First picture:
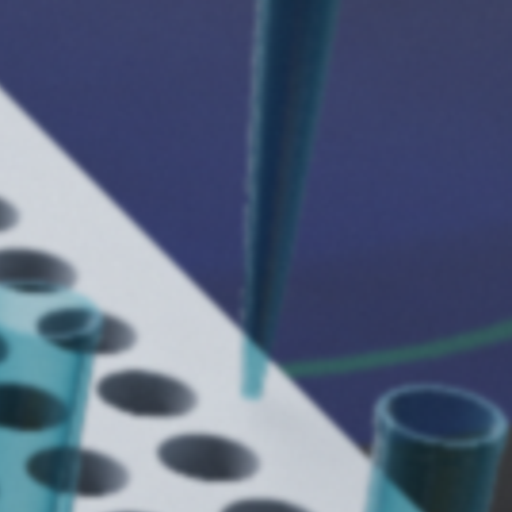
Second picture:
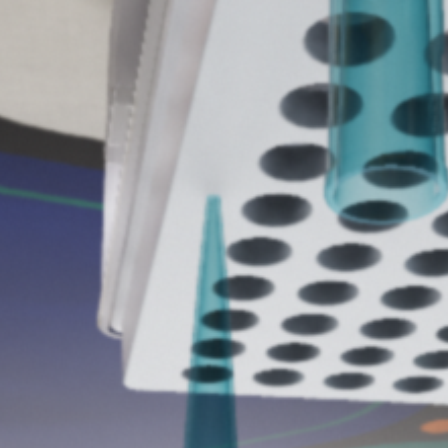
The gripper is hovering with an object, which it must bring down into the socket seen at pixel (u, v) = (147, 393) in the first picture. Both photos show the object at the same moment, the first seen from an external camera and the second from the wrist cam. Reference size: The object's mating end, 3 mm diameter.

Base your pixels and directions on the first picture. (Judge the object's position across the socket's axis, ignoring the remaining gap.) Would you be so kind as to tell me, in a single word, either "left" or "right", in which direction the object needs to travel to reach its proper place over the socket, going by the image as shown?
left

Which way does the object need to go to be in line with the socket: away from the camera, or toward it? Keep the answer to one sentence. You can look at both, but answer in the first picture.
It needs to go toward the camera.

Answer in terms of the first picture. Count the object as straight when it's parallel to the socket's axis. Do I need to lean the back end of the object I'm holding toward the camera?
Yes.
